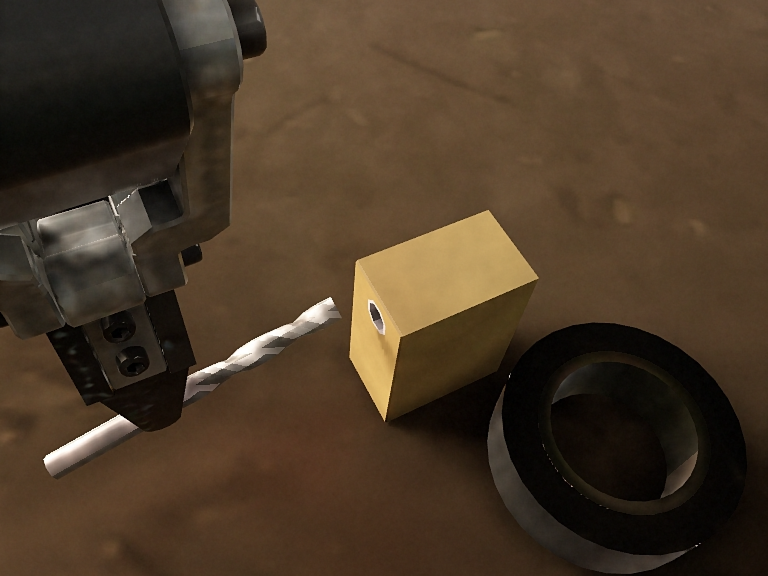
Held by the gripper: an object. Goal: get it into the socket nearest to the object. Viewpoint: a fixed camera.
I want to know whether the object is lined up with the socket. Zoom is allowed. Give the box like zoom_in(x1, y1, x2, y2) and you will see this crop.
zoom_in(190, 210, 400, 420)
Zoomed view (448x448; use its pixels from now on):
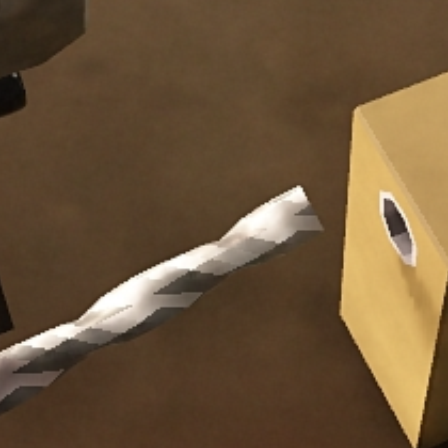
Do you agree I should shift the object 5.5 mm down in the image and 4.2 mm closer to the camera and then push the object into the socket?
Not yet. Swing the object's back end 7° up in the image and 11° closer to the camera, pivoting on its leading end. Then make that move, and push it straight in.
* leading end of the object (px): (311, 208)
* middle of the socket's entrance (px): (397, 228)
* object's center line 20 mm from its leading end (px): (148, 300)
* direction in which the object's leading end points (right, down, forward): [0.87, -0.49, 0.12]
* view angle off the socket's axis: 74°
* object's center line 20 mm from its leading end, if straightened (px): (139, 277)
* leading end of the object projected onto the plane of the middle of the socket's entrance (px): (368, 185)
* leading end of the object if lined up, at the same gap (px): (339, 252)
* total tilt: 13°
